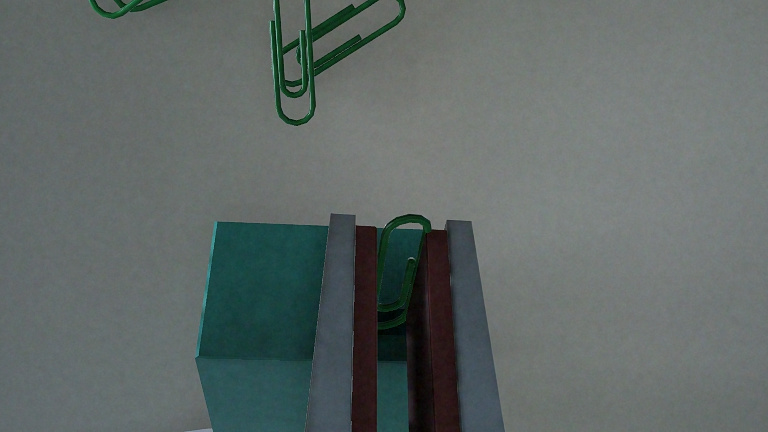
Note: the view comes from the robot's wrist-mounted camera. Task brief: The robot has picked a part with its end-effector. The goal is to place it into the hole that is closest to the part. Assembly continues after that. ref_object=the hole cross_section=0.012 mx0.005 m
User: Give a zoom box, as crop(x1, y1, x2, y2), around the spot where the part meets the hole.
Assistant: crop(300, 180, 500, 380)
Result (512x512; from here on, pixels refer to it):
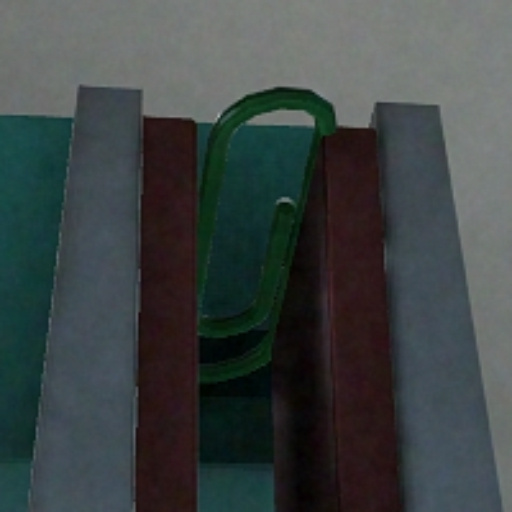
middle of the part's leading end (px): (215, 377)
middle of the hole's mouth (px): (212, 361)
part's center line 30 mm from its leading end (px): (269, 92)
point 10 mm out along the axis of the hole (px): (225, 282)
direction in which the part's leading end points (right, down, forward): [-0.10, 0.61, 0.79]
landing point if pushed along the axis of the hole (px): (213, 386)
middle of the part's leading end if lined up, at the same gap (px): (213, 353)
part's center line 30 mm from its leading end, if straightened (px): (263, 102)
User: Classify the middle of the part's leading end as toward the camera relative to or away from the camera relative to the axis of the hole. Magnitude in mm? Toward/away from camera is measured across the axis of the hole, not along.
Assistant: toward, 1.7 mm
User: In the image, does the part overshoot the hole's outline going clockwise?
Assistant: No.
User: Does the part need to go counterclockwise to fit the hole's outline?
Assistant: No
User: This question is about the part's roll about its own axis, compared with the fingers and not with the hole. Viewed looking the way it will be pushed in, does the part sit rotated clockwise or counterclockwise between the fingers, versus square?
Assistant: counterclockwise
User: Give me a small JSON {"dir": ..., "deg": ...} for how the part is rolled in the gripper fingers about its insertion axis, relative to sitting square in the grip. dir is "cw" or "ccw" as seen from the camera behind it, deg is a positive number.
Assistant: {"dir": "ccw", "deg": 11.2}
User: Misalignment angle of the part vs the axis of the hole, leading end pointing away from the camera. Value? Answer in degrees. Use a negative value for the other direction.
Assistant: -1.4
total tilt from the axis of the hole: 1.4°
